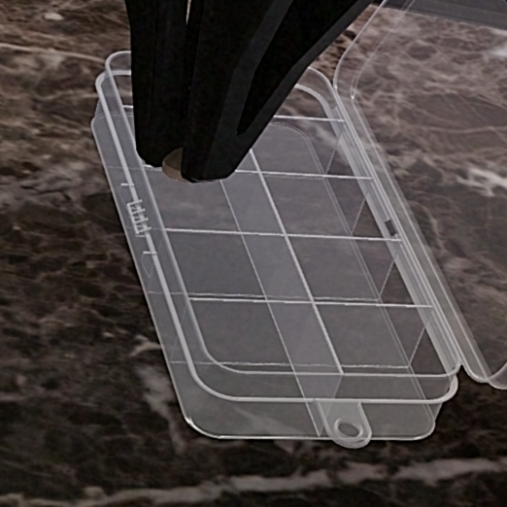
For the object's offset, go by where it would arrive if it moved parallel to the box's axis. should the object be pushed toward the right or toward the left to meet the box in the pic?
toward the right
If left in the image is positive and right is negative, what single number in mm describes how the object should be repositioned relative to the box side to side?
-8.1 mm
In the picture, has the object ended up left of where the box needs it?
Yes
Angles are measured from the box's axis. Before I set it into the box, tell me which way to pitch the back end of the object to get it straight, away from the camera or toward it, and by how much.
Toward the camera by 3.5°
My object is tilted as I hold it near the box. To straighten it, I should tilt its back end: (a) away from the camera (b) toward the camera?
b
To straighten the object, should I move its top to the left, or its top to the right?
Top to the right
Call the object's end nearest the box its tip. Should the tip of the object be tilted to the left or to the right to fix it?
The tip should be tilted to the left.
